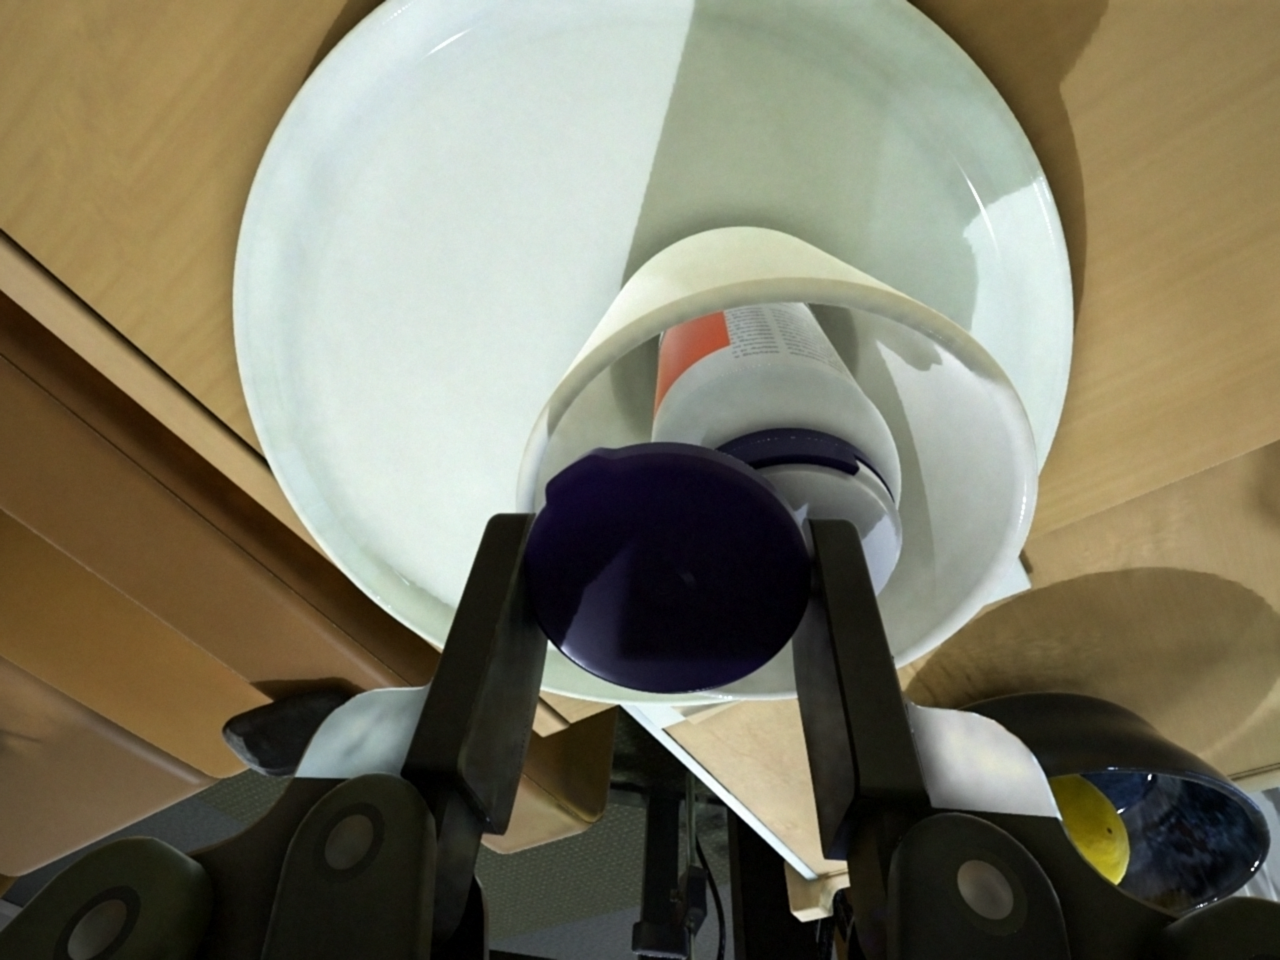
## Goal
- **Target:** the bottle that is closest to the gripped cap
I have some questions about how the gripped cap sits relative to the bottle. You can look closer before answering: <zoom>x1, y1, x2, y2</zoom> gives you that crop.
<zoom>320, 90, 1110, 880</zoom>
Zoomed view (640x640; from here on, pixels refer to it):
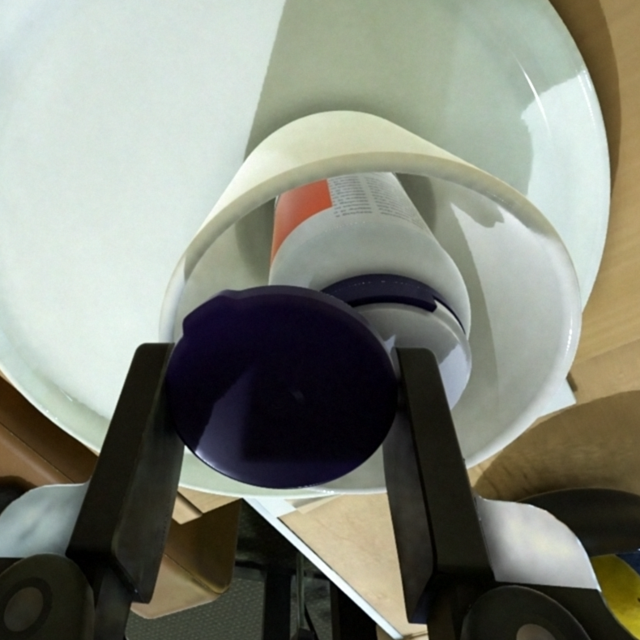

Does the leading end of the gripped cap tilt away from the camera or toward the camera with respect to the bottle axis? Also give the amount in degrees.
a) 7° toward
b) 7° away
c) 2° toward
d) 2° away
b

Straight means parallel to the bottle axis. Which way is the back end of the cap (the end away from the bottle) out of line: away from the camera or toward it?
Toward it

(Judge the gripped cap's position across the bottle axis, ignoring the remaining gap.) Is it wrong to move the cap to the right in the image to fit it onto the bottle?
No

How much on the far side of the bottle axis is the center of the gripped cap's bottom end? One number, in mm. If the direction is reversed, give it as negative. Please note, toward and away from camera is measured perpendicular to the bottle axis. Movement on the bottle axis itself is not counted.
-12.3
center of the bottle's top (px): (377, 382)
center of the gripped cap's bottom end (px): (277, 386)
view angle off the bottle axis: 41°
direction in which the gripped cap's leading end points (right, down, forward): [0.08, -0.43, 0.90]
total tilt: 7°
